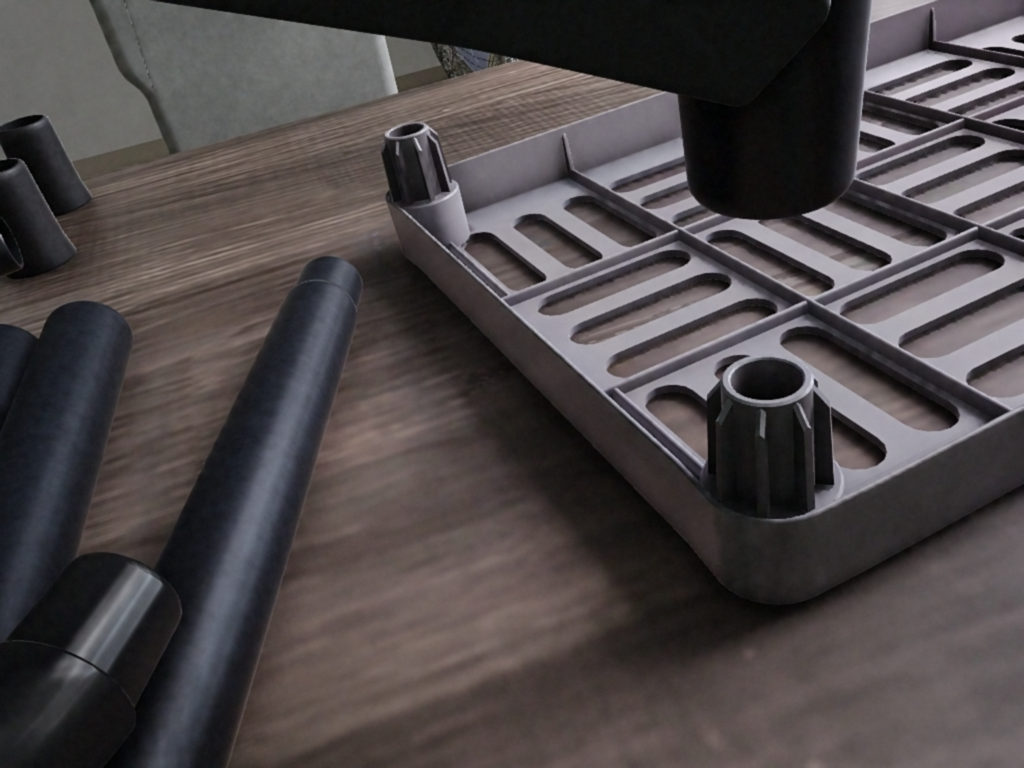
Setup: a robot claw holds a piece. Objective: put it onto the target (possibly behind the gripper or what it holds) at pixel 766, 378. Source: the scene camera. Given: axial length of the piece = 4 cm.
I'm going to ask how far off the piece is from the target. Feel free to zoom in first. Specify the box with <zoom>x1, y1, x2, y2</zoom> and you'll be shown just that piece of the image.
<zoom>500, 0, 970, 470</zoom>
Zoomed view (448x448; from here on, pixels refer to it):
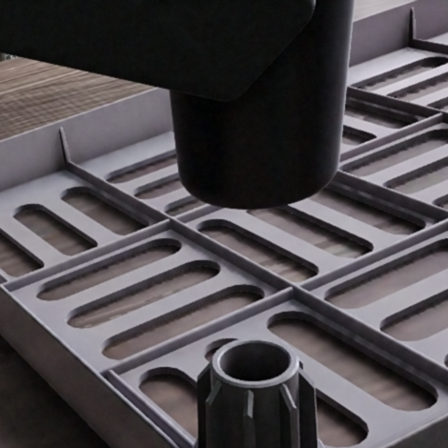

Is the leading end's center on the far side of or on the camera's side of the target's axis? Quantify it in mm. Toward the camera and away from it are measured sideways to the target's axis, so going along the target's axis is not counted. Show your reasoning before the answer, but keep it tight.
Leading end at (257, 175), target at (254, 360)
Gap along the axis ≈ 31.7 mm
Pushed straight on, it lands at (259, 351)
Its miss has a component of 9.1 px away from the camera
Scale that way ≈ 3.42 px/mm
Offset = 9.1 / 3.42 = 2.7 mm
Answer: 2.7 mm to the far side

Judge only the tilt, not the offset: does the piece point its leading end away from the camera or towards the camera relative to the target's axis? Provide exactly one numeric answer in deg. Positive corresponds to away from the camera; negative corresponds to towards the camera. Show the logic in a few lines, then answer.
If it were straight, the piece would be seen about 66° from end-on
It's seen about 63° from end-on
Its tail end leans 66 - 63 = 3° towards the camera, so its leading end points away from the camera
Answer: 3

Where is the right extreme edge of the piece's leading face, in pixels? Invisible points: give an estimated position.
(338, 169)

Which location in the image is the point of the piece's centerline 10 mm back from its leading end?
(256, 111)

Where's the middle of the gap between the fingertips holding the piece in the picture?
(254, 32)

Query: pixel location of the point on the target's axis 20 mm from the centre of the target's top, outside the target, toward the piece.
(252, 254)

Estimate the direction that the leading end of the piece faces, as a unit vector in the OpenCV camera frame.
[0.18, 0.78, 0.60]

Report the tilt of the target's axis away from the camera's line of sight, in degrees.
55

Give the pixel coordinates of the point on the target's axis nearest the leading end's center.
(251, 183)

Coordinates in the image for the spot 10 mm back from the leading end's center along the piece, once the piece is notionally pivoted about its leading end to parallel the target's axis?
(256, 109)
